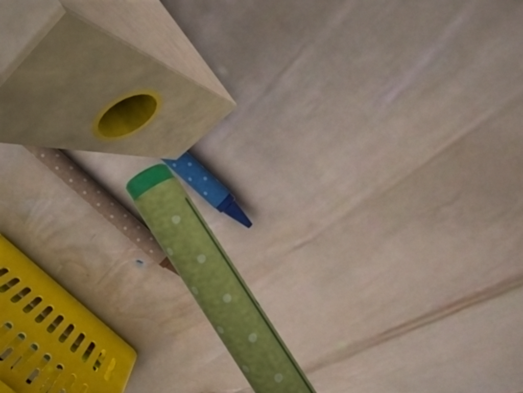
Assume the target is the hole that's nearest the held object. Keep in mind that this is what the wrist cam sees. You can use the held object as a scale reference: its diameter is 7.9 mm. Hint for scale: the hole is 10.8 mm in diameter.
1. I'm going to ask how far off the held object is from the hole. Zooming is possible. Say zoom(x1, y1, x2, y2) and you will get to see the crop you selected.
zoom(0, 60, 280, 340)
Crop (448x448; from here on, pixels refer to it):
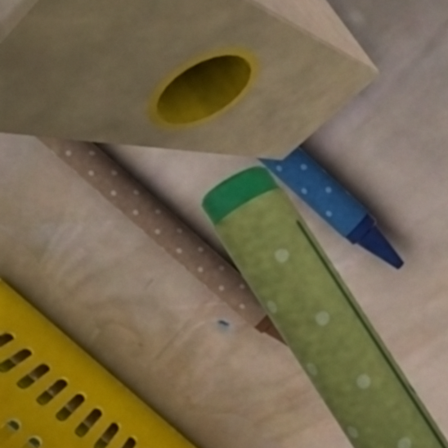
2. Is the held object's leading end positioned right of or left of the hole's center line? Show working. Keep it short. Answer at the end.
Leading end at (233, 185), hole at (205, 90)
Gap along the axis ≈ 10.7 mm
Pushed straight in, it lands at (177, 102)
Its miss has a component of 30.3 px left
Scale that way ≈ 9.81 px/mm
Offset = 30.3 / 9.81 = 3.1 mm
So: Left
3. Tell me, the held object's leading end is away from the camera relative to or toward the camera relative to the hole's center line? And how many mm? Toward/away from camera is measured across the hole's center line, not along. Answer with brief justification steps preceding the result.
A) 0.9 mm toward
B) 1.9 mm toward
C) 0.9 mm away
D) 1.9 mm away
Leading end at (233, 185), hole at (205, 90)
Gap along the axis ≈ 10.7 mm
Pushed straight in, it lands at (177, 102)
Its miss has a component of 4.4 px toward the camera
Scale that way ≈ 4.89 px/mm
Offset = 4.4 / 4.89 = 0.9 mm
So: A
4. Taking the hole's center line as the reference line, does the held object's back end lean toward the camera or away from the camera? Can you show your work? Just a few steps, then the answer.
If it were straight, the held object would be seen about 70° from end-on
It's seen about 76° from end-on
Its back end leans 76 - 70 = 6° away from the camera, so its leading end points toward the camera
So: Away
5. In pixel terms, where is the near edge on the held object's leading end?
(226, 177)
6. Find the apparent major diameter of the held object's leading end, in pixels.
78 px
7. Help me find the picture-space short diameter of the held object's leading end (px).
18 px
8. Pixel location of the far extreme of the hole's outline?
(218, 111)
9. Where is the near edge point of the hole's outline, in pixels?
(190, 66)
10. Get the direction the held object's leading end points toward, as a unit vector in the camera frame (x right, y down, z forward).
[-0.55, -0.84, 0.02]
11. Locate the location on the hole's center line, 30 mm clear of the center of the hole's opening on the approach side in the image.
(368, 325)
